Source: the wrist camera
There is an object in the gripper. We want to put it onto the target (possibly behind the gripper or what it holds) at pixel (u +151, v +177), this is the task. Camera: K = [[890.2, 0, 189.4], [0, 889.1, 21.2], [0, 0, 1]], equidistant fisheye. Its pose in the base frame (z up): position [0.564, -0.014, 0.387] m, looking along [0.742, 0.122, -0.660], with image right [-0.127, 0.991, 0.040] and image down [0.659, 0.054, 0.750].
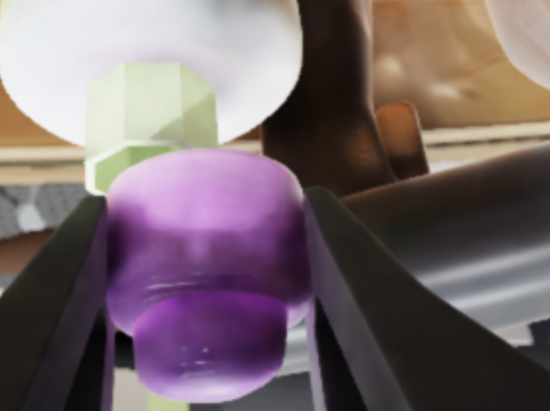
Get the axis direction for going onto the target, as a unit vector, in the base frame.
[0.00, 0.00, -1.00]
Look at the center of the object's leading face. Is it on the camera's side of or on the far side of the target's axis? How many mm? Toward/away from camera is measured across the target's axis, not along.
camera's side, 11.5 mm
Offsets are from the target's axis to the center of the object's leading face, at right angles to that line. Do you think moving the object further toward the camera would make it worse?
Yes
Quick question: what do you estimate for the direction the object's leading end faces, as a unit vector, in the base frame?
[-0.02, 0.00, -1.00]
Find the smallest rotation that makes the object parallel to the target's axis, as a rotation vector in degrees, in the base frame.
[0, -1, 0]
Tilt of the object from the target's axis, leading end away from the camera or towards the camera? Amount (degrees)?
towards, 1°
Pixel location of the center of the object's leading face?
(203, 196)
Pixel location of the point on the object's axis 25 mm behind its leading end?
(212, 367)
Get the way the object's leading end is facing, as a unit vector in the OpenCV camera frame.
[-0.04, -0.76, 0.65]
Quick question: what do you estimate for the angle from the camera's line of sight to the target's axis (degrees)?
59°
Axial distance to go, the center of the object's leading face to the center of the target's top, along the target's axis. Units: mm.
10.5 mm
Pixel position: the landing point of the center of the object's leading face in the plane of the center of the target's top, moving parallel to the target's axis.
(200, 134)
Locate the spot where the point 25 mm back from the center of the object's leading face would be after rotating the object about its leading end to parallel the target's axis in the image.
(213, 366)
